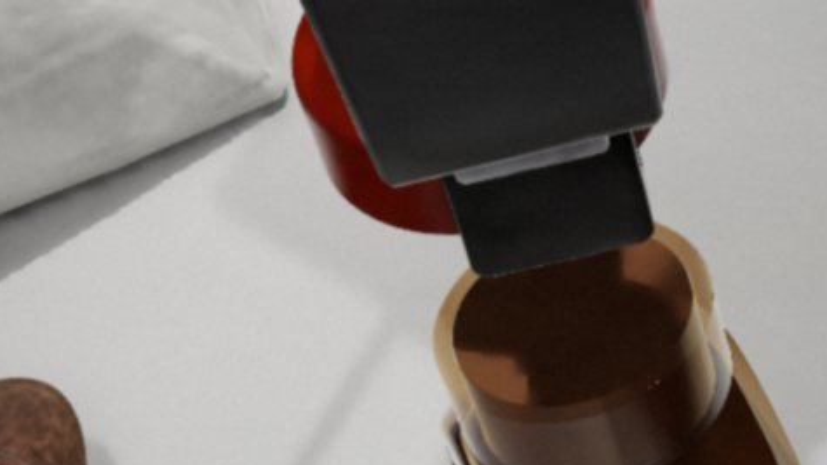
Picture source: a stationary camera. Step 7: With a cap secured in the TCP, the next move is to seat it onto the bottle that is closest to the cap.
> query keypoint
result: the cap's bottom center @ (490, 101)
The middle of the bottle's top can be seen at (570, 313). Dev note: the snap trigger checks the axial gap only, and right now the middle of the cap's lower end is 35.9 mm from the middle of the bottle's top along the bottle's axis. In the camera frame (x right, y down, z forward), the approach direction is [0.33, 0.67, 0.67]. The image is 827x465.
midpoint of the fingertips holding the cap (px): (540, 102)
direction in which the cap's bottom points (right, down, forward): [0.31, 0.61, 0.73]
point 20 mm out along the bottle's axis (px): (535, 206)
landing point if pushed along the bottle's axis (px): (554, 300)
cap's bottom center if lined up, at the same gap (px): (506, 114)
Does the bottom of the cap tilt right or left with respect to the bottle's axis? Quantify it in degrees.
0°
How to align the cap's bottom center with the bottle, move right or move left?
right
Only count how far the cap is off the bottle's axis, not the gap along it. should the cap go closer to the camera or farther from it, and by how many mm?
closer to the camera, 3.3 mm
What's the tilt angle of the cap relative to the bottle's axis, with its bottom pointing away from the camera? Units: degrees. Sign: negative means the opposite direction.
5
